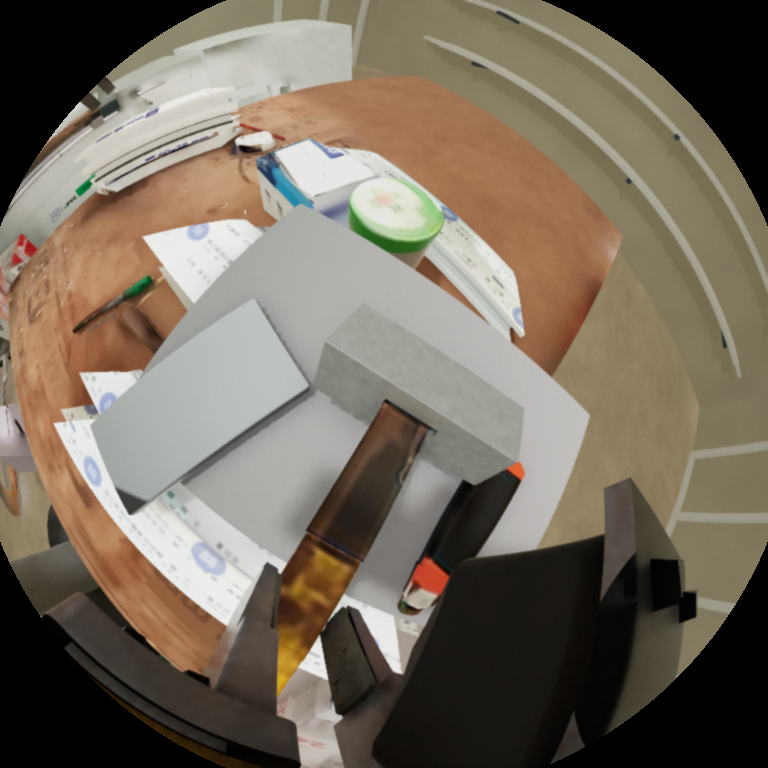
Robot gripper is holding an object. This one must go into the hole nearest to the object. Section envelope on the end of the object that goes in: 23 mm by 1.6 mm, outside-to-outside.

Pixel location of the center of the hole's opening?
[409, 418]
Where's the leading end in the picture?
[406, 416]
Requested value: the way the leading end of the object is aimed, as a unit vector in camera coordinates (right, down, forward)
[0.43, -0.67, 0.60]
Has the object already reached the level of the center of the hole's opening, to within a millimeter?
Yes
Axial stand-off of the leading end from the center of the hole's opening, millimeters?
0.8 mm
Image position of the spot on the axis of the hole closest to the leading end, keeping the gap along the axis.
[408, 420]
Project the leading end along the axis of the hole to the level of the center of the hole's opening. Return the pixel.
[406, 415]
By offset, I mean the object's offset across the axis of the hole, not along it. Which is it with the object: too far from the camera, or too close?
Too close to the camera, 1.6 mm.
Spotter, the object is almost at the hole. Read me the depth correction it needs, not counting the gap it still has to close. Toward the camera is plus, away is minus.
-1.6 mm
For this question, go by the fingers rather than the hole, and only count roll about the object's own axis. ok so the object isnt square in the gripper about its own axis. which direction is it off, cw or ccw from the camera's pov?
ccw
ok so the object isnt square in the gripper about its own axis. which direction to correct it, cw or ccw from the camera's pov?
cw
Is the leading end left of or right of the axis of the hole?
Left
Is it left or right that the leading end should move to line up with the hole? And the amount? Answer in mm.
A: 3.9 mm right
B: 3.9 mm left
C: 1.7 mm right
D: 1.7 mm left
C
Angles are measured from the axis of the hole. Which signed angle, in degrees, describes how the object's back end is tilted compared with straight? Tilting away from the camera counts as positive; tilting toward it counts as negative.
+5°
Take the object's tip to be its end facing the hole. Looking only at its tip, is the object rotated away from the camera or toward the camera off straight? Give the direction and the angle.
Toward the camera, 5°
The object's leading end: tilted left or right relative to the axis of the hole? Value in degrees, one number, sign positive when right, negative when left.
1
